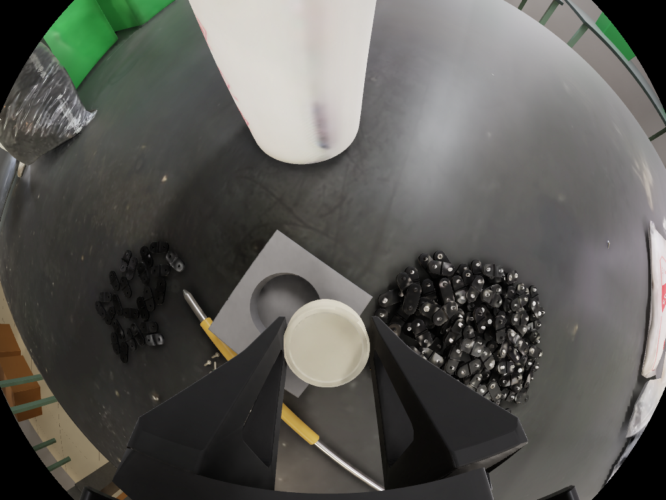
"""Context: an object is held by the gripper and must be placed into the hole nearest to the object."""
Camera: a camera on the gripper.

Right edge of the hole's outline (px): x=322, y=309
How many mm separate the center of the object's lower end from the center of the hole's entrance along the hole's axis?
Hard to tell when looking along the axis: probably 16 to 32 mm. A look from the side would settle it.
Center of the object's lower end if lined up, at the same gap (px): x=278, y=311
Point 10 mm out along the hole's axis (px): x=281, y=310
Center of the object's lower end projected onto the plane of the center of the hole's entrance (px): x=327, y=331
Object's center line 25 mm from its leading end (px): x=325, y=349
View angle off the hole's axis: 11°
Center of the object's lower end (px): x=326, y=337
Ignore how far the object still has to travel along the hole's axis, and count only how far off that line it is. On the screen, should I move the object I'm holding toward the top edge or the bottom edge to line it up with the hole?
top
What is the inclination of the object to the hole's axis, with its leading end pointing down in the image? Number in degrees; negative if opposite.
-1
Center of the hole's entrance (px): x=284, y=308
